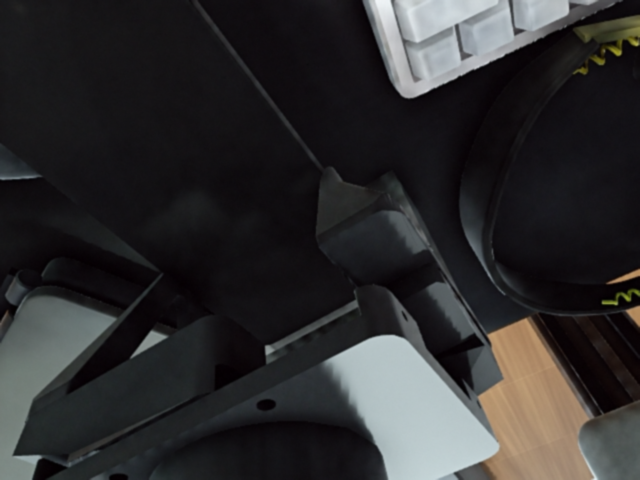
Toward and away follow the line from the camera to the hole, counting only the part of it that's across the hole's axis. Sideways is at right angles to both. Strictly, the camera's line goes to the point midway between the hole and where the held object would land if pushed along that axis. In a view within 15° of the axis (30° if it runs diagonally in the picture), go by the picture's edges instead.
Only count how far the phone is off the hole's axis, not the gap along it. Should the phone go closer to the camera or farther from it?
Farther
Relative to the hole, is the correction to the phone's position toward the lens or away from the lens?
Away from the lens
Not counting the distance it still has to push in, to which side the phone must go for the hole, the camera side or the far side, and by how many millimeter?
To the far side, 1.6 mm.
